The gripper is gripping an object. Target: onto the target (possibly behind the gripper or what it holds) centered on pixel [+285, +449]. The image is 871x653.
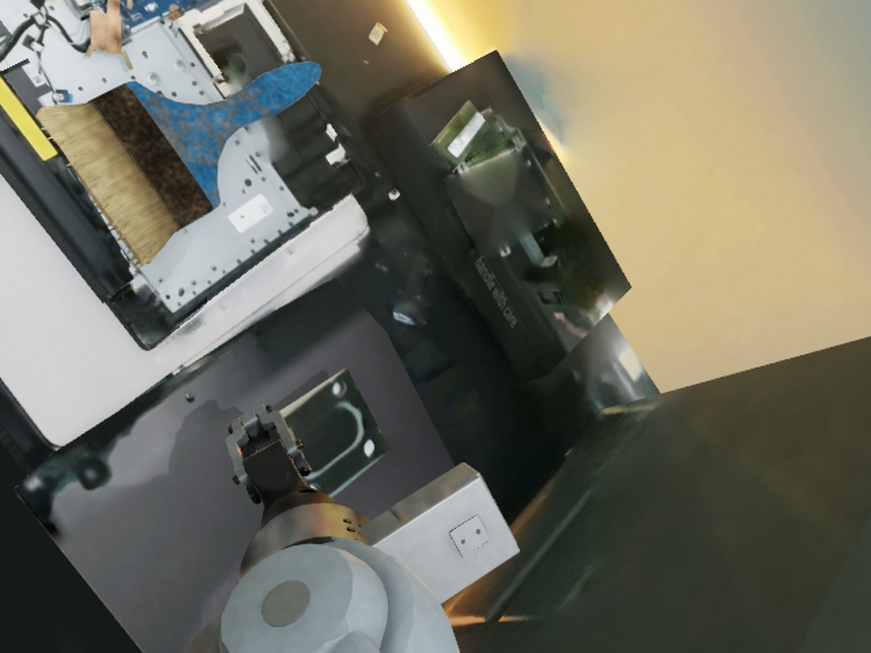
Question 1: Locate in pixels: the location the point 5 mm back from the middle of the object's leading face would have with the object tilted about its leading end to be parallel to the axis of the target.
(318, 447)

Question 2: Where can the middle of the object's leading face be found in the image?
(315, 448)

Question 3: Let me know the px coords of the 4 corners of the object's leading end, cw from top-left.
(233, 441), (342, 368), (389, 453), (286, 530)

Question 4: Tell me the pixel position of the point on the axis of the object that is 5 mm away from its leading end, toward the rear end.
(317, 448)

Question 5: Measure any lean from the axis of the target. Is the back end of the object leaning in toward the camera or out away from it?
toward

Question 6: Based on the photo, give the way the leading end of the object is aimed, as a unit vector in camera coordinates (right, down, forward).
[-0.50, 0.04, 0.87]

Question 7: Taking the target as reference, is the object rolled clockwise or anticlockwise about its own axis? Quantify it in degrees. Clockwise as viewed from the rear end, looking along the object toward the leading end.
Anticlockwise, 4°

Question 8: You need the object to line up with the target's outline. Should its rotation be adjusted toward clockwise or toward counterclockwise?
It should be adjusted toward clockwise.

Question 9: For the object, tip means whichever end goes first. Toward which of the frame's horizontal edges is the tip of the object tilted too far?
Toward the top edge

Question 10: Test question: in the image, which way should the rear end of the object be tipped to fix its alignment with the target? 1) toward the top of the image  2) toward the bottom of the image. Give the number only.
1

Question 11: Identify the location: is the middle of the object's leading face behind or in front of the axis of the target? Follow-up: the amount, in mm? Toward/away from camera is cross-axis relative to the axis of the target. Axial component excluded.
Behind, 12.4 mm

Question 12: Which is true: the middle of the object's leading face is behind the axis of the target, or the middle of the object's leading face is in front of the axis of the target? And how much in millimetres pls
Behind, 12.4 mm
